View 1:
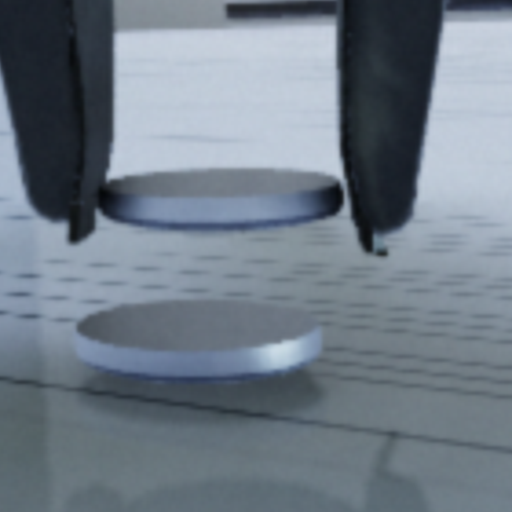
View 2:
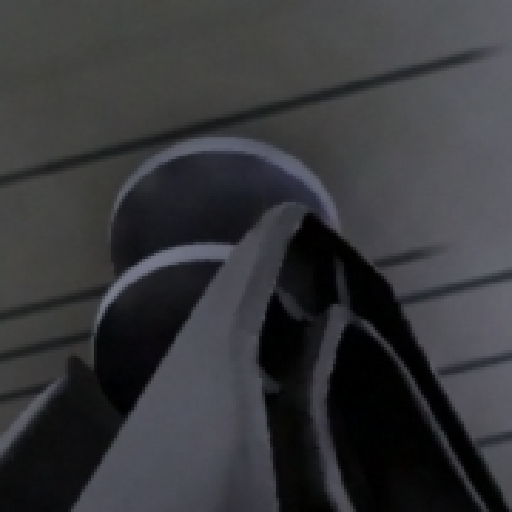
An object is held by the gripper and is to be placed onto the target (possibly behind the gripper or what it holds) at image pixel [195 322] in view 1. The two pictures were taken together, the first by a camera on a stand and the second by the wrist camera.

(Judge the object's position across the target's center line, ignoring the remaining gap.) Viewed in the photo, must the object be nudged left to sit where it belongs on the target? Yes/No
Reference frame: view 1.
Yes
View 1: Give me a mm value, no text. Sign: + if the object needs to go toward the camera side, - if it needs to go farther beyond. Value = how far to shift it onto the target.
1.9
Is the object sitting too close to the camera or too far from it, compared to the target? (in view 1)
Too far
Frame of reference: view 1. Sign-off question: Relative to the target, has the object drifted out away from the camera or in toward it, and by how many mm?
Out away from the camera, 1.9 mm
